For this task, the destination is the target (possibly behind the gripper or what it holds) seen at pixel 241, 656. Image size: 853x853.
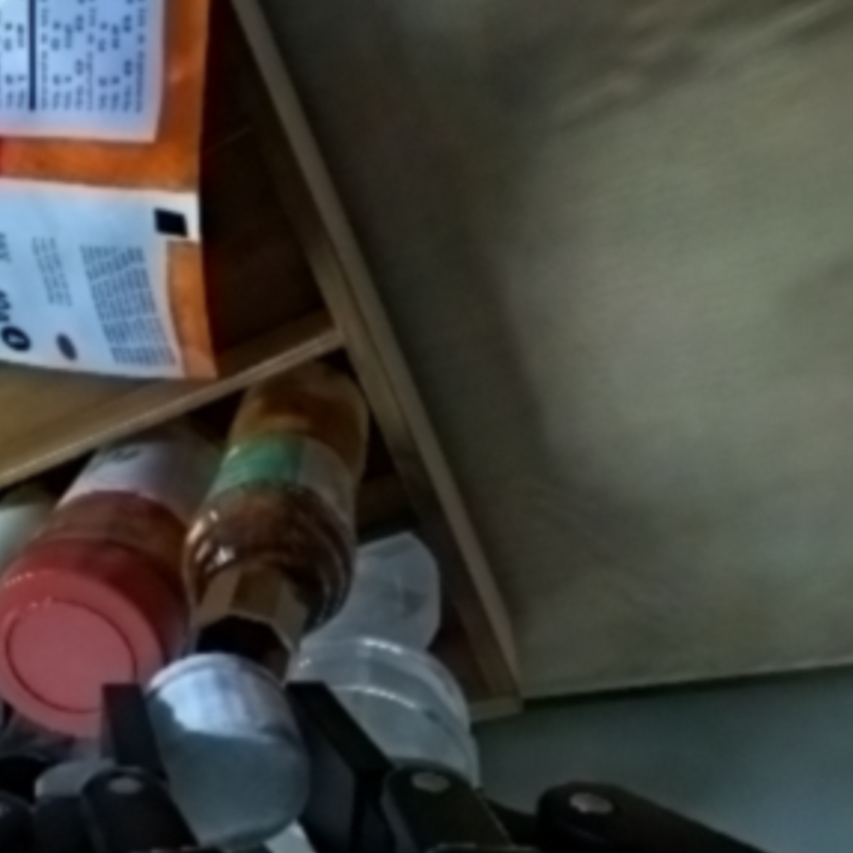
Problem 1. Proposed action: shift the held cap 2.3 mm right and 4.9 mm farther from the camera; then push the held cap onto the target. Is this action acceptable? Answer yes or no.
No. Swing the held cap's back end 19° left and 9° farther from the camera, pivoting on its leading end. Then make that move, and guide it straight on.
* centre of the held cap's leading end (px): (209, 721)
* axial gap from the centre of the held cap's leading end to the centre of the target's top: 30.0 mm
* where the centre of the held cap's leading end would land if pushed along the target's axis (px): (235, 635)
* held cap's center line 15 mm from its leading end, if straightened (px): (193, 775)
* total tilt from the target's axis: 21°
